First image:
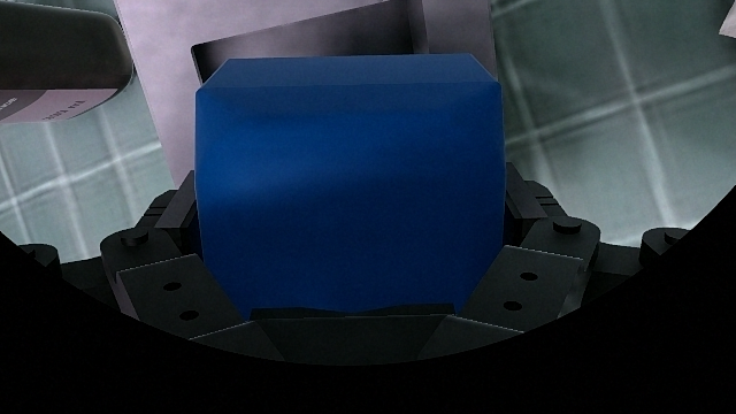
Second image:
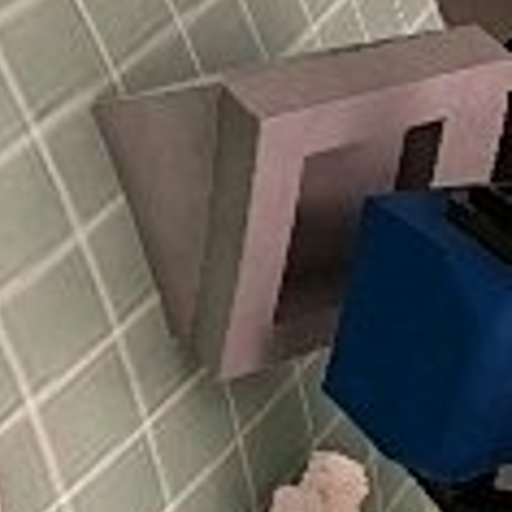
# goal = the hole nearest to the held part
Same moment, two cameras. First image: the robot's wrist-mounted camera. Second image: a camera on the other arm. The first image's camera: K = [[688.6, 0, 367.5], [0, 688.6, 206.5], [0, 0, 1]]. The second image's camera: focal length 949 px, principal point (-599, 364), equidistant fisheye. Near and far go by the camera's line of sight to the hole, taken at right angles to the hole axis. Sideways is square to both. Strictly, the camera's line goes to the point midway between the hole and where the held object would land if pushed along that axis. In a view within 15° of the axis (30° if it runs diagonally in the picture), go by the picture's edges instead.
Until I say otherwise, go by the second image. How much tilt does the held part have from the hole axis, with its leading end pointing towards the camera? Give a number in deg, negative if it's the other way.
-5
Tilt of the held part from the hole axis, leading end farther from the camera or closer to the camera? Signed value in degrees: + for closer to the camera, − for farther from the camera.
-5
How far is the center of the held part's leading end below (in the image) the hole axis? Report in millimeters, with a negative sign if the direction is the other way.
1.6
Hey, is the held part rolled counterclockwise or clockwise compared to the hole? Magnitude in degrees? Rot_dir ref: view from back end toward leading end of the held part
10° clockwise
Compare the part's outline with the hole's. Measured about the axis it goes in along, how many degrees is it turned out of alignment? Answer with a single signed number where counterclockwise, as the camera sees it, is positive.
-10 degrees
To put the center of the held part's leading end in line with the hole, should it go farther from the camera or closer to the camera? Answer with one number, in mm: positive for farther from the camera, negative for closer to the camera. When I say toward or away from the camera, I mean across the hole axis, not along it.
2.6
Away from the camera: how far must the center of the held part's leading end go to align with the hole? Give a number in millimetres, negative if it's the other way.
2.6
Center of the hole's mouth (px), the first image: (331, 130)
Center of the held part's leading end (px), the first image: (352, 174)
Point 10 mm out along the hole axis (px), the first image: (337, 140)
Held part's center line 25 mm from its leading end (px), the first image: (352, 209)
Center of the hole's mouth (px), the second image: (361, 224)
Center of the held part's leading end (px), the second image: (406, 287)
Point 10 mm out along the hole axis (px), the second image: (377, 244)
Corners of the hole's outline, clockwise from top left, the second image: (303, 155), (445, 117), (405, 282), (270, 326)
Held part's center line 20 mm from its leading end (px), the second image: (446, 319)
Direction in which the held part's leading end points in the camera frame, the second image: [0.13, -0.51, 0.85]
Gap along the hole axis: 30.8 mm
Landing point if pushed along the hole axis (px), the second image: (355, 225)
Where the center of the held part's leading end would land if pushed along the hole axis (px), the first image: (331, 140)
